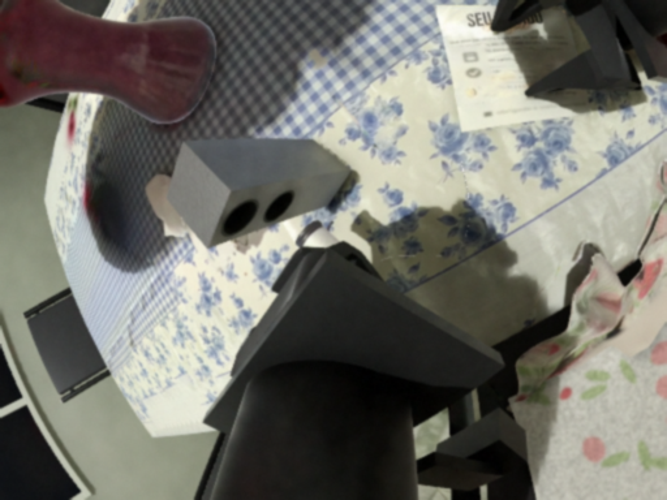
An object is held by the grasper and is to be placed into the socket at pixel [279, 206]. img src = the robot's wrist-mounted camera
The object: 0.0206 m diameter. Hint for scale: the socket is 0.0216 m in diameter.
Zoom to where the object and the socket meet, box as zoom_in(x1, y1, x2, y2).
zoom_in(240, 150, 380, 290)
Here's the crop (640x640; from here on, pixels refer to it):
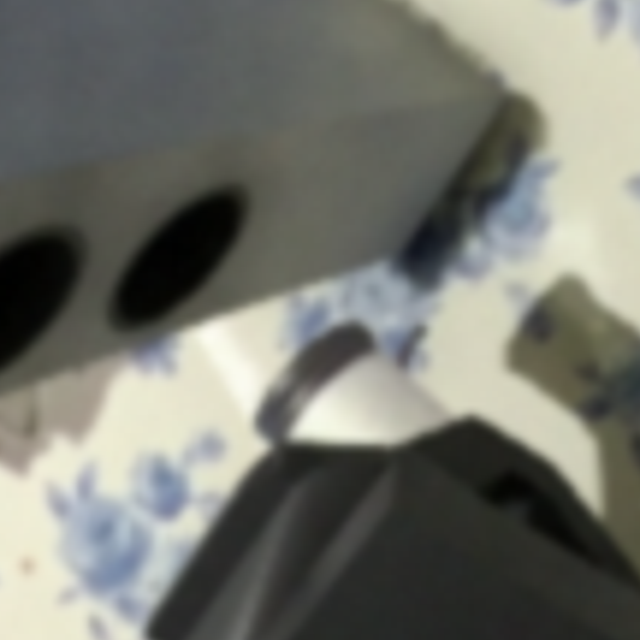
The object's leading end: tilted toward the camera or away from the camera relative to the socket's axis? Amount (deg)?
1.5° away
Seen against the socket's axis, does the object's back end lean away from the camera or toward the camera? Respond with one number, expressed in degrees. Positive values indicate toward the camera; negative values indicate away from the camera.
1.5
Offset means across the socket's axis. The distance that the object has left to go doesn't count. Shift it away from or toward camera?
Toward
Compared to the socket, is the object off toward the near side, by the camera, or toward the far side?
Toward the far side, 12.3 mm.
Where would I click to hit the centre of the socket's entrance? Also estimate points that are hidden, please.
[179, 259]
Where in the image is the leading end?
[306, 377]
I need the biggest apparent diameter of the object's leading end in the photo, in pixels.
153
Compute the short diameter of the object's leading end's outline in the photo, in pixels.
46
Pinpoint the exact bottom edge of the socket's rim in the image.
[122, 320]
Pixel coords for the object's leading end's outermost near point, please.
[288, 360]
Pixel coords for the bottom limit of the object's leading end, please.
[253, 433]
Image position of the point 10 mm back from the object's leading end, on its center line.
[358, 426]
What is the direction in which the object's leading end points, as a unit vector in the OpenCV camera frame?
[-0.72, -0.67, 0.20]
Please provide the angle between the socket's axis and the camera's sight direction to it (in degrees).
67.0
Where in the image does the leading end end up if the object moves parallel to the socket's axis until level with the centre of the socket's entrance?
[206, 282]
